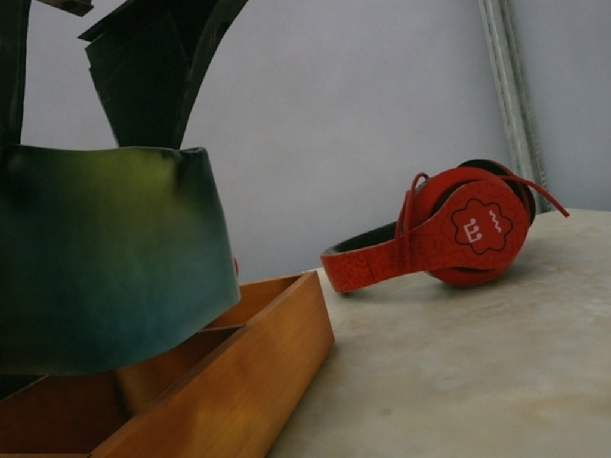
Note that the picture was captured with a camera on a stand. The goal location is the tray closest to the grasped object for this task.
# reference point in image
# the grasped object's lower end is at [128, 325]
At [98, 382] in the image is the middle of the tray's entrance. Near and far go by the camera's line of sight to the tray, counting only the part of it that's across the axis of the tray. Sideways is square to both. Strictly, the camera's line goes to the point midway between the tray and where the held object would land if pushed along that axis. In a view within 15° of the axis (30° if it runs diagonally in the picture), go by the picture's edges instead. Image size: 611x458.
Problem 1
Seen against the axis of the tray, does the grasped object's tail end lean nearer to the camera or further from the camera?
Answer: nearer

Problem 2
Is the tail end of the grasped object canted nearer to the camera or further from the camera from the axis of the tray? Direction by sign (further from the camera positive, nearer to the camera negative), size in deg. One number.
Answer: -3.2

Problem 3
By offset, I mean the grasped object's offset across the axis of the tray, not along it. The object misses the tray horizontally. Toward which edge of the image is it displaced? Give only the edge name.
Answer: right

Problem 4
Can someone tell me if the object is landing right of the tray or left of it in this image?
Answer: It's landing right of it.

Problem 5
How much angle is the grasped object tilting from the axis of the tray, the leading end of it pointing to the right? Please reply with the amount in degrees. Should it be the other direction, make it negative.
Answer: -3.6

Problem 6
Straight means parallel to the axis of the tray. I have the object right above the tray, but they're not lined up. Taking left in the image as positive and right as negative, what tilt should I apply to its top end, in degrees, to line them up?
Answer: 3.6°

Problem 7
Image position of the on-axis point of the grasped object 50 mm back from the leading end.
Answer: [100, 200]

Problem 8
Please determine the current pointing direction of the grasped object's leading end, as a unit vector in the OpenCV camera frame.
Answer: [0.17, 0.98, 0.11]

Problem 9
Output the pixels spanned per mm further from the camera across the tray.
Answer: 0.8

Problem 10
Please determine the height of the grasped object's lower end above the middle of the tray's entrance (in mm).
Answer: 17.1 mm

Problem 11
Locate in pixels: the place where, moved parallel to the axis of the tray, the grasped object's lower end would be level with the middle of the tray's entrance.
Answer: [140, 366]
